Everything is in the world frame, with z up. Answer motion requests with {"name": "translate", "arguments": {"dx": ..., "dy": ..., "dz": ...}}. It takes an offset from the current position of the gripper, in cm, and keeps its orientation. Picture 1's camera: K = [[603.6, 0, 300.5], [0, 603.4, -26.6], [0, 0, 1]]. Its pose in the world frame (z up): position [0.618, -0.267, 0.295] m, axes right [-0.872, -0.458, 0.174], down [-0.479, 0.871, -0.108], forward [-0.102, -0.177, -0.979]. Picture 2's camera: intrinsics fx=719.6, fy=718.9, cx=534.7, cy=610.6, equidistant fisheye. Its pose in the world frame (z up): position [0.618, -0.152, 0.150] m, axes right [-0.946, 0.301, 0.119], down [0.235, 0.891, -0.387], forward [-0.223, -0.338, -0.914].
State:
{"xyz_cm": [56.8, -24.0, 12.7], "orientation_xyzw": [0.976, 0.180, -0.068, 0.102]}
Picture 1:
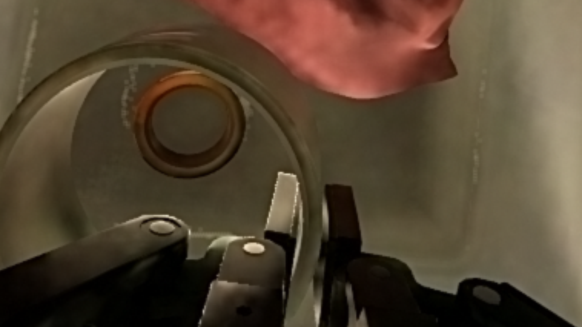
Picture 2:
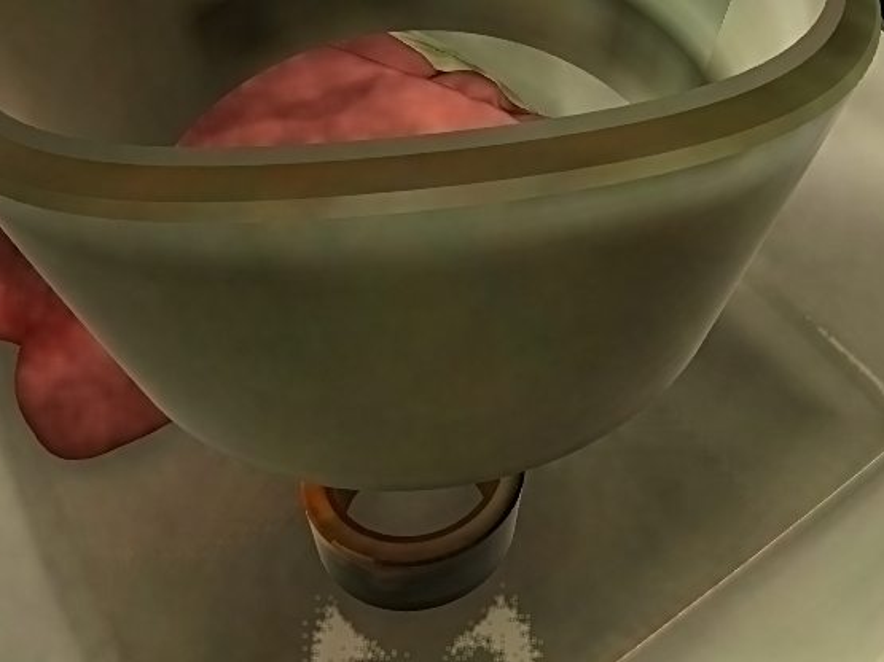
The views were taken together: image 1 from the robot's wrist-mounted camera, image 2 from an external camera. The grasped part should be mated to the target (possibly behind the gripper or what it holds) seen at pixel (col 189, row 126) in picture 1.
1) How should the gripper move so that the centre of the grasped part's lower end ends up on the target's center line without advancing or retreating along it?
{"name": "translate", "arguments": {"dx": 0.0, "dy": 0.0, "dz": 0.0}}
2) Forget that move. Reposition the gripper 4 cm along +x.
{"name": "translate", "arguments": {"dx": 4.0, "dy": 0.0, "dz": 0.0}}
